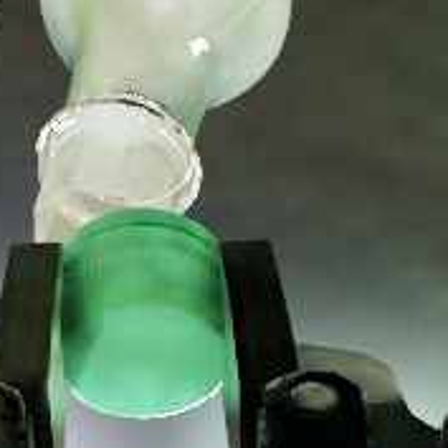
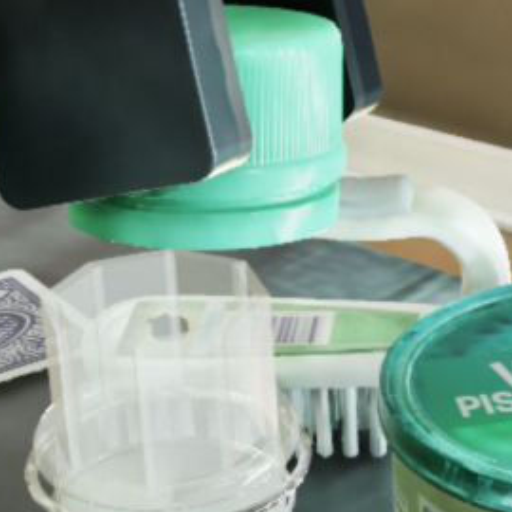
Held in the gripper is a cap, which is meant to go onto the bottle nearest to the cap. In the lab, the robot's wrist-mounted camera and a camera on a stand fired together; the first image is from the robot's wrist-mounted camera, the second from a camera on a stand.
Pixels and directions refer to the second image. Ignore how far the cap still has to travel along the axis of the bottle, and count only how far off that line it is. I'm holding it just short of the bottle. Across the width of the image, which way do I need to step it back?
To the left.
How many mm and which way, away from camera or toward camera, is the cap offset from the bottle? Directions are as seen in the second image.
5.7 mm away from the camera.
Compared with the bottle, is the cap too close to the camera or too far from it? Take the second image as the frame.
Too far
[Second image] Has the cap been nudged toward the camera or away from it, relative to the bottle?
Away from it
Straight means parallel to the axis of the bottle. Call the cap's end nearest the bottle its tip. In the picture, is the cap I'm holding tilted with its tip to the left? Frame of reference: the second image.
Yes
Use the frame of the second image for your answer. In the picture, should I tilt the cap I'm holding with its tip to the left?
No
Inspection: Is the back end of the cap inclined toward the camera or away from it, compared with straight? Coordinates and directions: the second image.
The back end is inclined 9° away from the camera.
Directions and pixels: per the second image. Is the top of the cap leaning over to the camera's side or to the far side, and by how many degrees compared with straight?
To the far side, 9 degrees.
